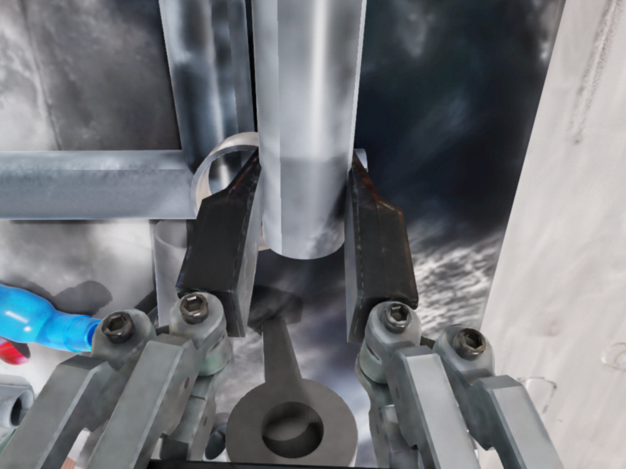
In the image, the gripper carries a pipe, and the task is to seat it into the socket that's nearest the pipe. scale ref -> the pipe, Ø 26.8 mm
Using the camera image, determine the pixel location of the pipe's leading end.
(304,234)
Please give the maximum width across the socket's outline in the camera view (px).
63
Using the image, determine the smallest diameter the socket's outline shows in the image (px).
56
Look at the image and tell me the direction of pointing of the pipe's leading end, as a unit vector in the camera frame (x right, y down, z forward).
[-0.02, 0.83, 0.56]
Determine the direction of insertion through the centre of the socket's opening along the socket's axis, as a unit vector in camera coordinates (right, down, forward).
[-0.06, 0.89, 0.45]
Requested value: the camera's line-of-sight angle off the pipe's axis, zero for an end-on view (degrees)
55.0
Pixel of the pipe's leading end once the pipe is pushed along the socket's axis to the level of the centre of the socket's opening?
(292,431)
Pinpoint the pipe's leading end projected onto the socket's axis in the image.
(303,231)
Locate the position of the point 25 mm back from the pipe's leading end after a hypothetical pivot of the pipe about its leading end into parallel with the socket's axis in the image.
(308,160)
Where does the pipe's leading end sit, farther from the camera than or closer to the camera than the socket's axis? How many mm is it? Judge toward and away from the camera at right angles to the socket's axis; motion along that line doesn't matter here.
1.8 mm closer
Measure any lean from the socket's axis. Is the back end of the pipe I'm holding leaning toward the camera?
Yes.
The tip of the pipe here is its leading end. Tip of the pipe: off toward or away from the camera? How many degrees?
Away, 7.3°
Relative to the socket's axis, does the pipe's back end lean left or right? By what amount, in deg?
1.7° left
